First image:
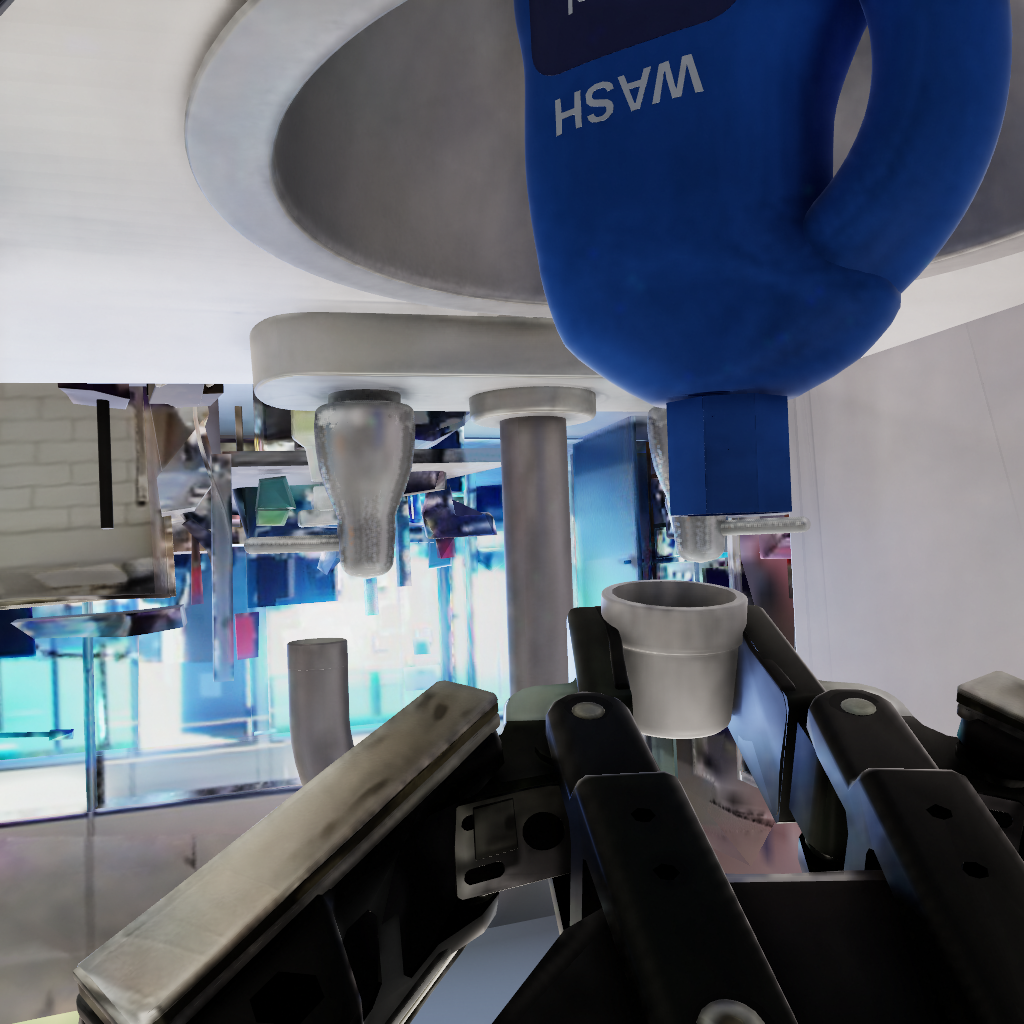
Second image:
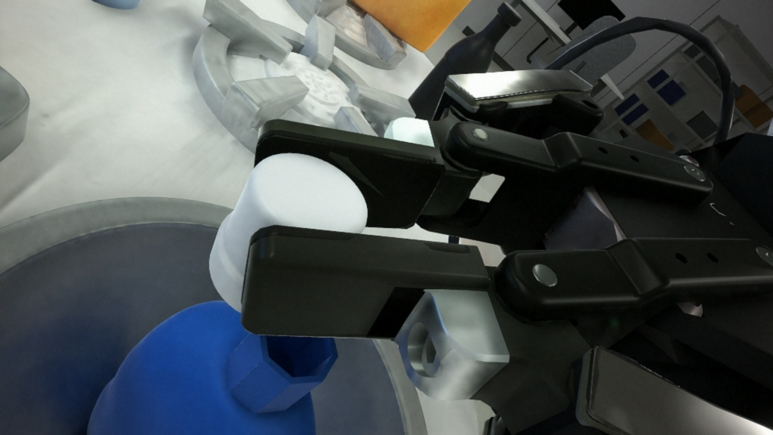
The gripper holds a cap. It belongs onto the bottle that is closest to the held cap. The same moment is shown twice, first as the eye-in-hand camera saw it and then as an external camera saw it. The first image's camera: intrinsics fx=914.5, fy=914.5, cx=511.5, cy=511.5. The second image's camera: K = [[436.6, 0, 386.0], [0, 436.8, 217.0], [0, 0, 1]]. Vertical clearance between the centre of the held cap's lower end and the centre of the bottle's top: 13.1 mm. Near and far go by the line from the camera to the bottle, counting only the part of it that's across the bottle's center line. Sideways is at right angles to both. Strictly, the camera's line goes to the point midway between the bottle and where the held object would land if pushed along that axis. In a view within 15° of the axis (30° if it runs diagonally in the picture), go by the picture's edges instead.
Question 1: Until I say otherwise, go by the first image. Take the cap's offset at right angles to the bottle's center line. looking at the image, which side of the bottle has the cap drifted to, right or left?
left
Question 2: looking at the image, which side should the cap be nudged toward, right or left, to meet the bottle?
right
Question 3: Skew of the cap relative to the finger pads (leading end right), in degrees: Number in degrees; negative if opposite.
+1
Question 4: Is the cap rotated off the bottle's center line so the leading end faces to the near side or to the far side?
near side
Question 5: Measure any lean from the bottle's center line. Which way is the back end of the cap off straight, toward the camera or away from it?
Away from the camera, by 9°.
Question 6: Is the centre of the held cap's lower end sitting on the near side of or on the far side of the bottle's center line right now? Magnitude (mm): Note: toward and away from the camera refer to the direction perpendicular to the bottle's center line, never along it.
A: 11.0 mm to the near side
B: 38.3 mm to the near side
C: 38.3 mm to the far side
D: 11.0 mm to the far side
D
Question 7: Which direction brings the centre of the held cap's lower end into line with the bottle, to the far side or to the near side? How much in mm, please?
11.0 mm to the near side
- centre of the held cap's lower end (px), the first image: [673, 593]
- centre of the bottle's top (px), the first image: [729, 514]
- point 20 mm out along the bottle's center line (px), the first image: [735, 637]
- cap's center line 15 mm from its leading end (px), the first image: [671, 675]
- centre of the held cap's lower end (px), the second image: [274, 270]
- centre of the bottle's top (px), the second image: [299, 341]
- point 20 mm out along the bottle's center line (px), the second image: [348, 298]
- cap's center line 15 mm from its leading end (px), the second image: [298, 222]
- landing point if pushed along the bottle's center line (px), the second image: [247, 300]
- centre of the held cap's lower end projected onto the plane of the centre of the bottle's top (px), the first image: [670, 518]
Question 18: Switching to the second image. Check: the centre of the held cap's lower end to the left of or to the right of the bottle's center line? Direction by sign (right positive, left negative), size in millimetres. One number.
-14.6
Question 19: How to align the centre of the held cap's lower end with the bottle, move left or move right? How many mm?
14.6 mm right
